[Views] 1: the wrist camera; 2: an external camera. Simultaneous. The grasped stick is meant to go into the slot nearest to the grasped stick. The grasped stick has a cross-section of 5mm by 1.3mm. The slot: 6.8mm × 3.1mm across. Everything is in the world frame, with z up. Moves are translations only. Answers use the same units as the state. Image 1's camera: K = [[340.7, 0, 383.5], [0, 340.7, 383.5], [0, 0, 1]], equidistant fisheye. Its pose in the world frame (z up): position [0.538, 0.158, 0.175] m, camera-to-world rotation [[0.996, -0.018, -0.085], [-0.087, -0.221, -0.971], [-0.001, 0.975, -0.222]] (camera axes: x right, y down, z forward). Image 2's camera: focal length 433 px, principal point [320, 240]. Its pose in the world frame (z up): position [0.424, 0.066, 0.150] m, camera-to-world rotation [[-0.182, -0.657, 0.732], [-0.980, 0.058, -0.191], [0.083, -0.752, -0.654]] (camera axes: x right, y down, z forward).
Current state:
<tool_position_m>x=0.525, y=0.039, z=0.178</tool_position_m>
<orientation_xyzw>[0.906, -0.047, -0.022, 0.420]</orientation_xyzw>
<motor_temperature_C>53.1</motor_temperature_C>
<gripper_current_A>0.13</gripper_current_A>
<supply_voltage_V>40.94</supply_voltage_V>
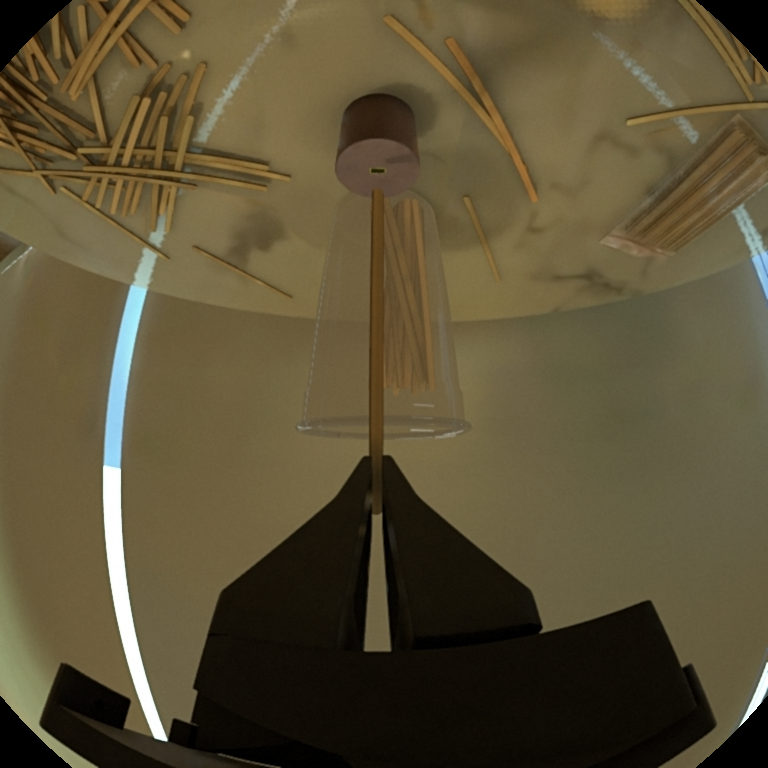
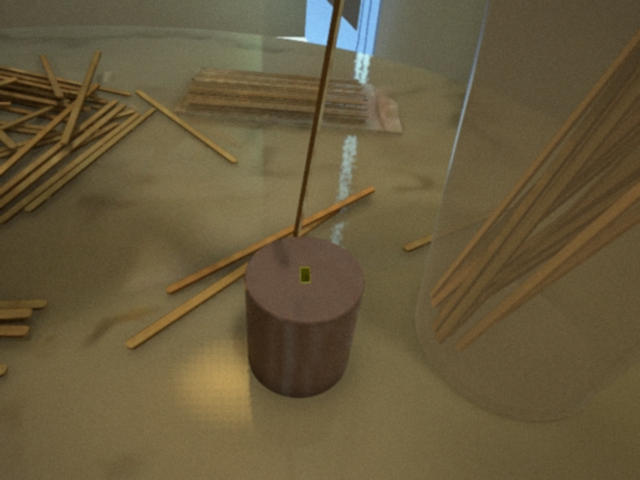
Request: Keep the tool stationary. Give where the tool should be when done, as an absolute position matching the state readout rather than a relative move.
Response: x=0.525, y=0.039, z=0.178
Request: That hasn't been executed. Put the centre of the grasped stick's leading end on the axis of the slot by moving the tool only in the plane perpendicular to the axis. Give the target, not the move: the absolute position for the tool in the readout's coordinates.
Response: x=0.524, y=0.035, z=0.178
